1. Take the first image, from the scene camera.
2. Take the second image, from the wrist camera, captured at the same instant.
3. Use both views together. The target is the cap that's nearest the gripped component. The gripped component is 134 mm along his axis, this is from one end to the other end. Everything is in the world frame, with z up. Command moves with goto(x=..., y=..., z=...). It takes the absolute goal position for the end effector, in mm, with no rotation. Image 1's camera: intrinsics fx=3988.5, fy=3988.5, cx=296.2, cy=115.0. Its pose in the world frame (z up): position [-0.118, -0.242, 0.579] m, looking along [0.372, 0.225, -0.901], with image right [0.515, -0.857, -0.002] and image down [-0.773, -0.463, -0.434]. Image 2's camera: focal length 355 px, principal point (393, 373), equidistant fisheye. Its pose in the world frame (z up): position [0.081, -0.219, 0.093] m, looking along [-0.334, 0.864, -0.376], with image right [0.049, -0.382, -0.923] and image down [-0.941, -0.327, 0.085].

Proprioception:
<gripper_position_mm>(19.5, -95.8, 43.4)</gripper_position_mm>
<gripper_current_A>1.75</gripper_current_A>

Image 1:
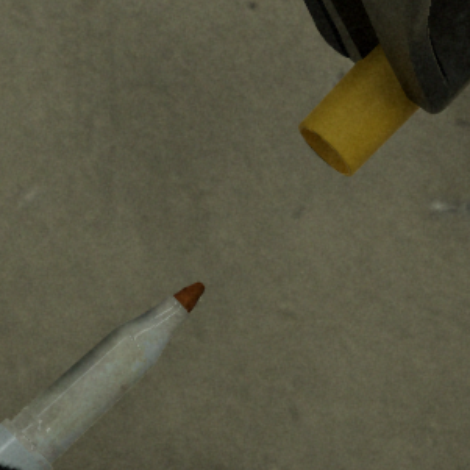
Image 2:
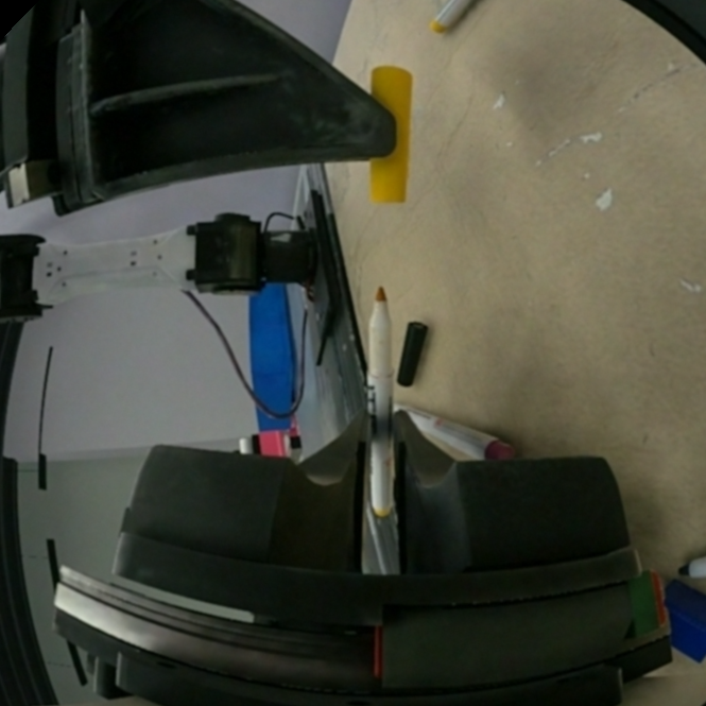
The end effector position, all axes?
(19.5, -95.8, 43.4)

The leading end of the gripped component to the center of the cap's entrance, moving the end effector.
goto(x=46.4, y=-100.1, z=44.1)

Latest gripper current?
1.75 A
